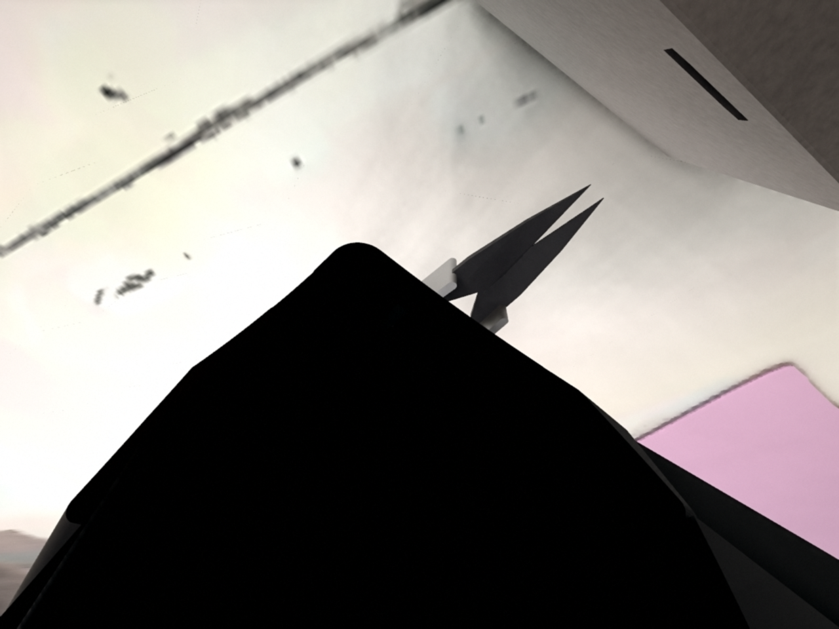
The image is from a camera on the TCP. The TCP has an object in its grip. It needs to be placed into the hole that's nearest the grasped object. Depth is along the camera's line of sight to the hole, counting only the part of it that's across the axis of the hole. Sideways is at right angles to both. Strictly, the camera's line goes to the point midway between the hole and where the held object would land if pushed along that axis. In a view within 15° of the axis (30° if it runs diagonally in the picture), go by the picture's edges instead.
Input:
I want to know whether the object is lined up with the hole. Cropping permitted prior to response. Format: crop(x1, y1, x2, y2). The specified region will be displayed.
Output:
crop(389, 0, 839, 450)
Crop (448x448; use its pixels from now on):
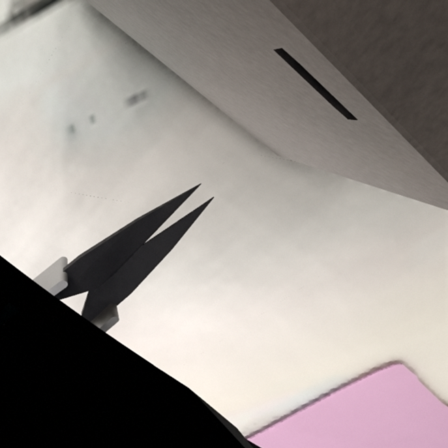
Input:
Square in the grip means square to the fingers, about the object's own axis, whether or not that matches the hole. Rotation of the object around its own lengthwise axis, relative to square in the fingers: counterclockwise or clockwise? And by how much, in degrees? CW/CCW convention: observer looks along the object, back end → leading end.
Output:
Clockwise, 12 degrees
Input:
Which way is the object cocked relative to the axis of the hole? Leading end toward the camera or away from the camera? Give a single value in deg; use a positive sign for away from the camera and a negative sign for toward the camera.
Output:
-1
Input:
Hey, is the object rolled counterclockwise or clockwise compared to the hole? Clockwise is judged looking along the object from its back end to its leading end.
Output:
Clockwise
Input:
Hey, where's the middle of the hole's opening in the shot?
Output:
[317, 86]
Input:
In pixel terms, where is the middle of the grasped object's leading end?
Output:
[207, 190]
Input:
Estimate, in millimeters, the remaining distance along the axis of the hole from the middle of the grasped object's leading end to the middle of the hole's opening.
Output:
19 mm
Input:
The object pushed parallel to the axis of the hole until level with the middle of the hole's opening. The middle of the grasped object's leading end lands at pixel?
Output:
[304, 78]
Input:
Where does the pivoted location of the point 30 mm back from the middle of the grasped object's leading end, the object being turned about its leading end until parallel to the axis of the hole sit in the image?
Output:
[111, 302]
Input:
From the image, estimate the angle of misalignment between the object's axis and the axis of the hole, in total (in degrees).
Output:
12 degrees
